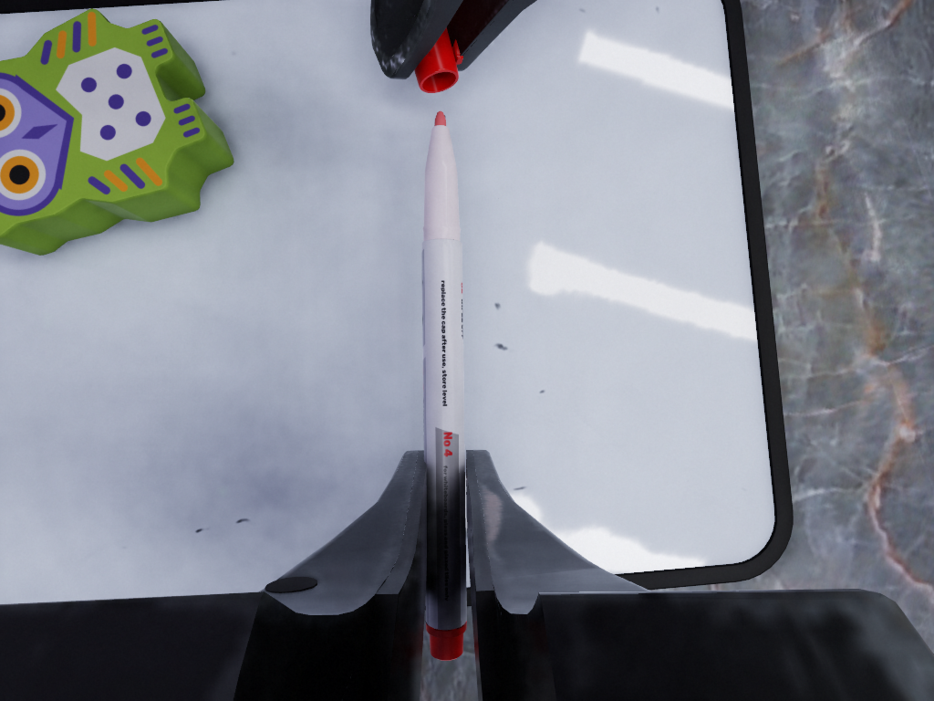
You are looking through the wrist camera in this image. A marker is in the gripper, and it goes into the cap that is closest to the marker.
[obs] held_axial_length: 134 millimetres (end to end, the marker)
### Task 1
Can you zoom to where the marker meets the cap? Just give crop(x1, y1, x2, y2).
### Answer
crop(350, 20, 540, 210)
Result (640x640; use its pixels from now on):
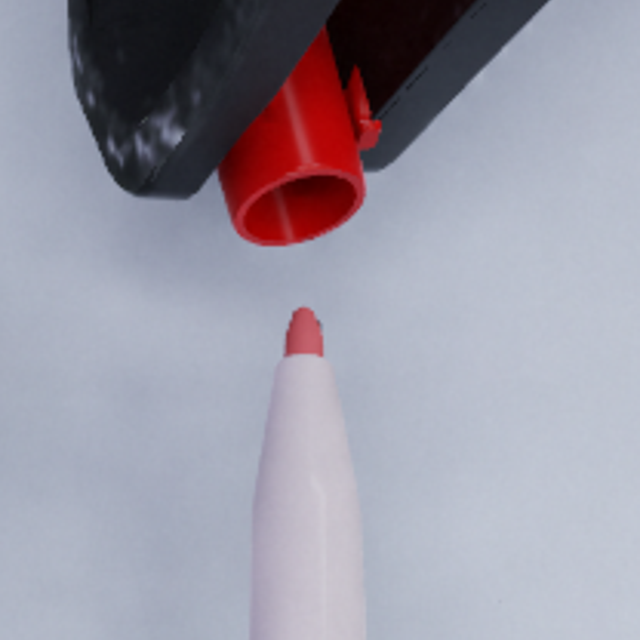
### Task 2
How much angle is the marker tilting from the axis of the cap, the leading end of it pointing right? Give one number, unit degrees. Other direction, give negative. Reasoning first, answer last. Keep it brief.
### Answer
Leading end at (304, 308)
20 mm back along its center line: (307, 579)
If it were straight, that would be at (375, 569)
The difference has a component of 67.7 px left
At about 13.61 px/mm, that's 67.7 / 13.61 = 5.0 mm
Its back end leans asin(5.0 / 20) = 14° that way, so its leading end points right
Answer: +14
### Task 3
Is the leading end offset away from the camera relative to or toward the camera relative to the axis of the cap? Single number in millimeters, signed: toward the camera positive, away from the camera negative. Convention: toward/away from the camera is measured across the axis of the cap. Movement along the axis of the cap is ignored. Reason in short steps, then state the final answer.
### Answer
Leading end at (304, 308), cap at (300, 209)
Gap along the axis ≈ 8.6 mm
Pushed straight in, it lands at (273, 196)
Its miss has a component of 19.5 px toward the camera
Scale that way ≈ 6.81 px/mm
Offset = 19.5 / 6.81 = 2.9 mm
Answer: +2.9
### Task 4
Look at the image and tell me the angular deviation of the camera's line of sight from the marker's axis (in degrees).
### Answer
66°
